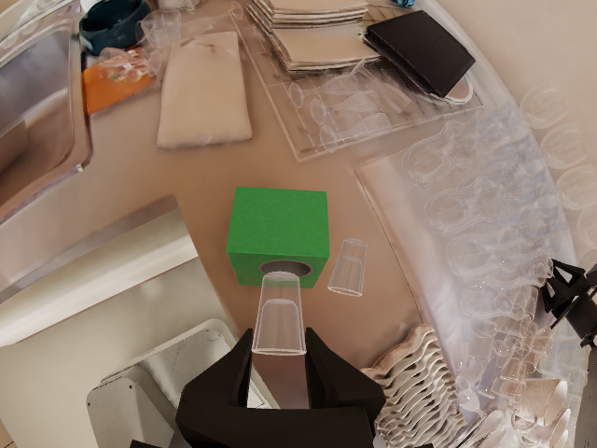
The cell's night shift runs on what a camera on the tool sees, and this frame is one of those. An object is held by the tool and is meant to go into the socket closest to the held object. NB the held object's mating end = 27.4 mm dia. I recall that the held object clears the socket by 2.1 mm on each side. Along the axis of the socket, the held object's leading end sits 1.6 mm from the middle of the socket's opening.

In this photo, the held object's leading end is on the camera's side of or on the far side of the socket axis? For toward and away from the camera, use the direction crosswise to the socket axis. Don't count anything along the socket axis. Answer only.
far side
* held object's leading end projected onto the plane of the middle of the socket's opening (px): (281, 275)
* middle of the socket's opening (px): (285, 269)
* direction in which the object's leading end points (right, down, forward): [0.01, -0.84, 0.54]
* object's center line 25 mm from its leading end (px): (280, 313)
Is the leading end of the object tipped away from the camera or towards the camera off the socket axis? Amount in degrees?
3 degrees away
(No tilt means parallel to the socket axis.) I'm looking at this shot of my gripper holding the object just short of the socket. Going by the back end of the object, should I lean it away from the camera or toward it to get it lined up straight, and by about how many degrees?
Away from the camera, 3°
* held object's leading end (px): (281, 277)
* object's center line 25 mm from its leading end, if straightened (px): (280, 313)
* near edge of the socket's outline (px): (286, 260)
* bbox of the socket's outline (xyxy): [261, 260, 310, 277]
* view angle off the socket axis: 70 degrees
